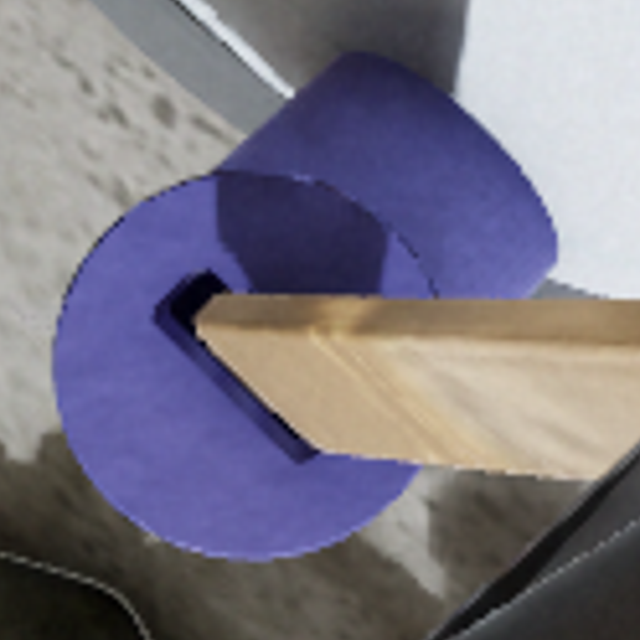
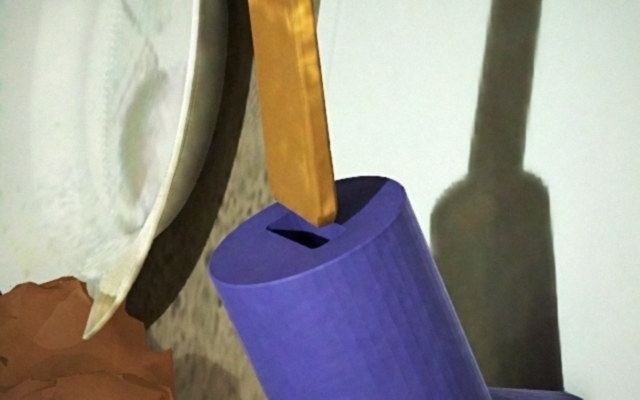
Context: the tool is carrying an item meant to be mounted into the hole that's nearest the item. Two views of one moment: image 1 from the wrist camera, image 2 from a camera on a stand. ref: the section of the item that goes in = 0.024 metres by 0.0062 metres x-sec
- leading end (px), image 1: [265, 371]
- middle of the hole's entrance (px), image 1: [251, 365]
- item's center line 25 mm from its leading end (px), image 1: [323, 377]
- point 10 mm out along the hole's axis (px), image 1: [249, 368]
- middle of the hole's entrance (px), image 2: [305, 228]
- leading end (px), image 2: [304, 211]
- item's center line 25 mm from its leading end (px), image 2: [292, 113]
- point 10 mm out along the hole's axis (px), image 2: [289, 191]
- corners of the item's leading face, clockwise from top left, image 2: [271, 200], [293, 193], [339, 223], [317, 230]
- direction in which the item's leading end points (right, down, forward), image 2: [0.11, 0.90, 0.43]
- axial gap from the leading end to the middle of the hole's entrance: 4.5 mm
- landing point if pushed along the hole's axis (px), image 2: [311, 227]
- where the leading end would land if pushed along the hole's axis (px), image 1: [266, 370]
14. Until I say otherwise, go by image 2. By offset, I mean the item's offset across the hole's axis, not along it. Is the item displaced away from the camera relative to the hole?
No
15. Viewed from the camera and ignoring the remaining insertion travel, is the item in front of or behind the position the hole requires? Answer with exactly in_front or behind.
in_front
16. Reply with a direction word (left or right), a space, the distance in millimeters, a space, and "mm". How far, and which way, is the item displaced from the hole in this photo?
right 1.4 mm
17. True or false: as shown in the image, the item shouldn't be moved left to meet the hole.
False
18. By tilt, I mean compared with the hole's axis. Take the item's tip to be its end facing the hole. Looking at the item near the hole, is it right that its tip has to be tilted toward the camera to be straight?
Yes
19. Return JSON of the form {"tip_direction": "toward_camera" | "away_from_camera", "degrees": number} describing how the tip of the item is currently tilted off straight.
{"tip_direction": "away_from_camera", "degrees": 6}
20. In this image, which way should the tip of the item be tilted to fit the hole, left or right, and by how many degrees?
Right, 15 degrees
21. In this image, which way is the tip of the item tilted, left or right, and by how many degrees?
Left, 15 degrees
